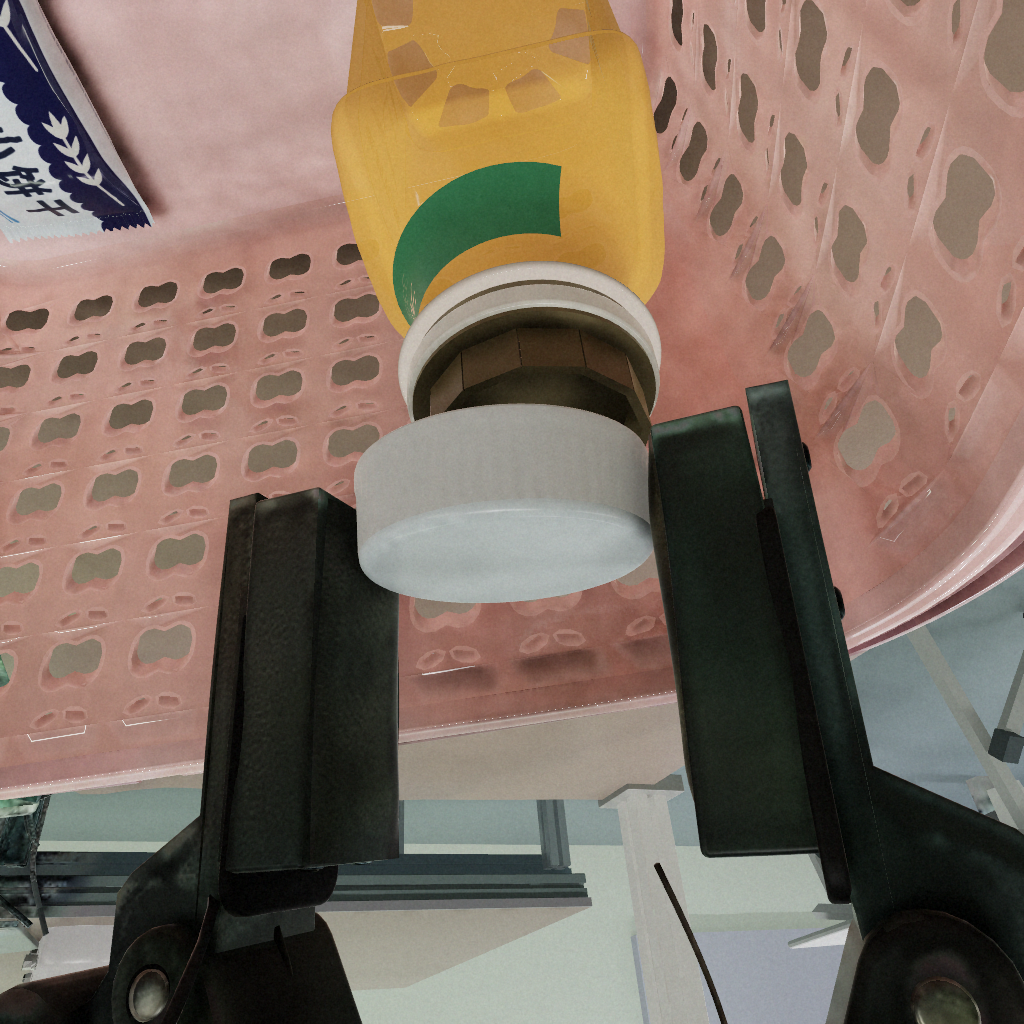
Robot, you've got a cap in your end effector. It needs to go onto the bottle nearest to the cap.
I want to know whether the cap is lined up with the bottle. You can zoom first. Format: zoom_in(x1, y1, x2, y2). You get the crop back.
zoom_in(120, 100, 740, 720)
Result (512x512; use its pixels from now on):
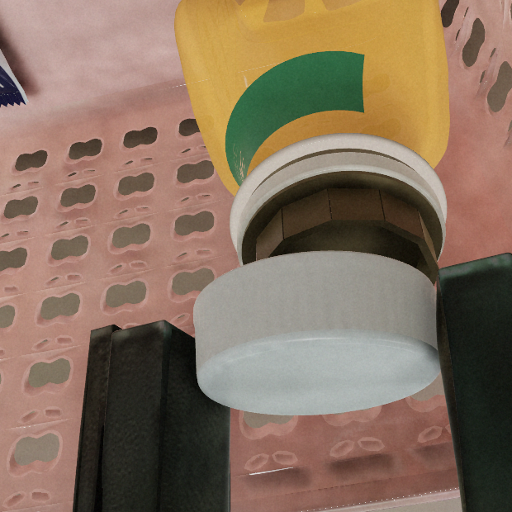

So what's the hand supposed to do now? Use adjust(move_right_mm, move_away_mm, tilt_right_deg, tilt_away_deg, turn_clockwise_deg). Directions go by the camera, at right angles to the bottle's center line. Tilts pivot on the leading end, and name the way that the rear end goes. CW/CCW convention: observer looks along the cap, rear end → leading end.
adjust(5.8, 6.9, 1, -14, 0)
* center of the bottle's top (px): [346, 286]
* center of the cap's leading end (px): [315, 309]
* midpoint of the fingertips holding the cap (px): [317, 301]
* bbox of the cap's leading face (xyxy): [193, 249, 434, 352]
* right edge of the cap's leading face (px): [435, 298]
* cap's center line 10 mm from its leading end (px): [319, 367]
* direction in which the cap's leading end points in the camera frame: [-0.07, -0.93, 0.37]
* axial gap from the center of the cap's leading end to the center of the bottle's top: 0.010 m
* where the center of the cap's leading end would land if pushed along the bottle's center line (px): [311, 264]
